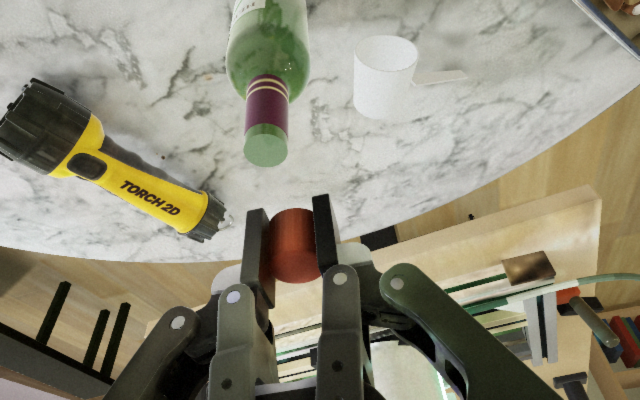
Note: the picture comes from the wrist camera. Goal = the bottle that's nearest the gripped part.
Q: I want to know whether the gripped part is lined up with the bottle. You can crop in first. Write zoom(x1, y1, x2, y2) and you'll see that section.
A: zoom(170, 110, 380, 320)
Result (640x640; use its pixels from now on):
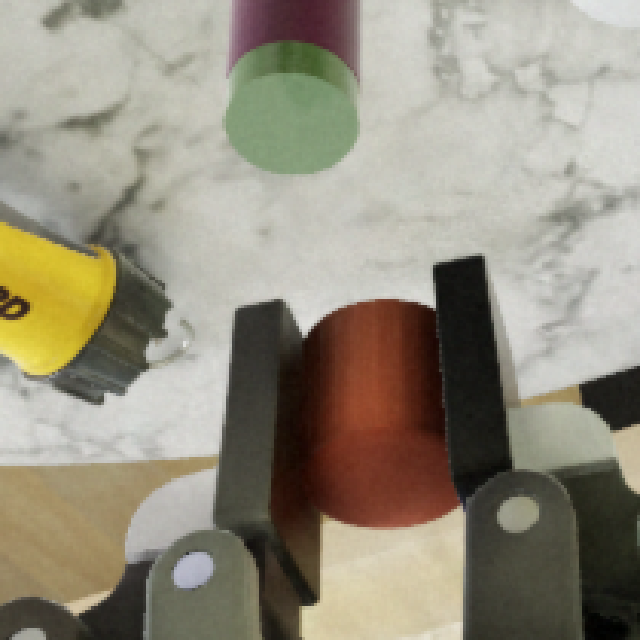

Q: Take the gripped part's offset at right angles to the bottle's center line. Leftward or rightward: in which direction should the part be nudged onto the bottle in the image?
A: Leftward

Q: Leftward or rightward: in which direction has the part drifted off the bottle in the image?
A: Rightward

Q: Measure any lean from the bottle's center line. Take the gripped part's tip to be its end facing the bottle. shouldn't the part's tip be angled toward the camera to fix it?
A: yes

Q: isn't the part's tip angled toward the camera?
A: no

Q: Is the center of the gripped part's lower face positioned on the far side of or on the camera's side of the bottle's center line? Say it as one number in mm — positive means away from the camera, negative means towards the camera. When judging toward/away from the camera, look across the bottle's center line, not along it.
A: 12.6

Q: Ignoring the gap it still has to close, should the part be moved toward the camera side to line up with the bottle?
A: Yes

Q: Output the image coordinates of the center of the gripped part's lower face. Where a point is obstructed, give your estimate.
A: [384, 355]

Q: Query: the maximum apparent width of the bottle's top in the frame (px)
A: 136 px

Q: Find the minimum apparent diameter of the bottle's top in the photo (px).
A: 103 px

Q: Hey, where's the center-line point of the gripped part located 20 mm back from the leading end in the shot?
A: [389, 470]

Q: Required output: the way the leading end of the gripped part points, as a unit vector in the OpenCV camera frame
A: [-0.07, -0.70, 0.71]

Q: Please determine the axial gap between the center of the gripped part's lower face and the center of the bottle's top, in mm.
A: 34.5 mm

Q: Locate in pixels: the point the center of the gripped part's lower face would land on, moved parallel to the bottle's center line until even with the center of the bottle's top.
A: [378, 187]

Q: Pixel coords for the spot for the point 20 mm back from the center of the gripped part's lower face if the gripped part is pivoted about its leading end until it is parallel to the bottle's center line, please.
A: [388, 475]
